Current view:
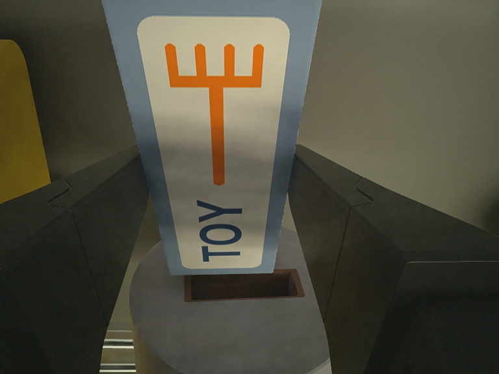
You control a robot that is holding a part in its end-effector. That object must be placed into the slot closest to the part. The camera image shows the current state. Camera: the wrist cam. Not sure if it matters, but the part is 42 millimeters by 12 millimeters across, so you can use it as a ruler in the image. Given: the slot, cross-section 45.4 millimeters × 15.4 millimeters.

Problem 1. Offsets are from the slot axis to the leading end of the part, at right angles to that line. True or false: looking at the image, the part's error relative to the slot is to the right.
False
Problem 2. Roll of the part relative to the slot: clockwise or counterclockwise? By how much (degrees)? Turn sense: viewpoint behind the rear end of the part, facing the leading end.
4 degrees clockwise
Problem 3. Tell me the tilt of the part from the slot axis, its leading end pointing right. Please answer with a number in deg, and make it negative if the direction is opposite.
2
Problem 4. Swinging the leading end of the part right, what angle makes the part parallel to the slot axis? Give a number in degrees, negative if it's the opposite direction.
-2
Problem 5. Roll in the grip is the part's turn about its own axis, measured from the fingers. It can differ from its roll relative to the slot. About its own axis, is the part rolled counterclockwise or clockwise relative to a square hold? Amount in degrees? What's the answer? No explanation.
0 degrees
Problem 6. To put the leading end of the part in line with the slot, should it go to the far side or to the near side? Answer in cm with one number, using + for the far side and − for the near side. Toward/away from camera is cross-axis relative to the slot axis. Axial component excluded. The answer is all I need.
0.09
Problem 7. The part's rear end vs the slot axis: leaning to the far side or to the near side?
near side
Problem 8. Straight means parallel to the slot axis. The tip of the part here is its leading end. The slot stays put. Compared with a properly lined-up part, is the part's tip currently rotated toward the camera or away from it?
The tip is rotated 20° away from the camera.
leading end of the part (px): (221,261)
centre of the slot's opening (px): (243,284)
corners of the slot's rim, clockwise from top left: (190,273), (291,270), (298,295), (191,300)
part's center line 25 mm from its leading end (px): (220,230)
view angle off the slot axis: 45 degrees
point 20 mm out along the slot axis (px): (247,249)
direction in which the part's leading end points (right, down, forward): [-0.04, 0.60, 0.80]
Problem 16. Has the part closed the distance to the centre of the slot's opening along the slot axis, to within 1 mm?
no
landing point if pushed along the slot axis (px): (220,284)
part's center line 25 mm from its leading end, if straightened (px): (225,213)
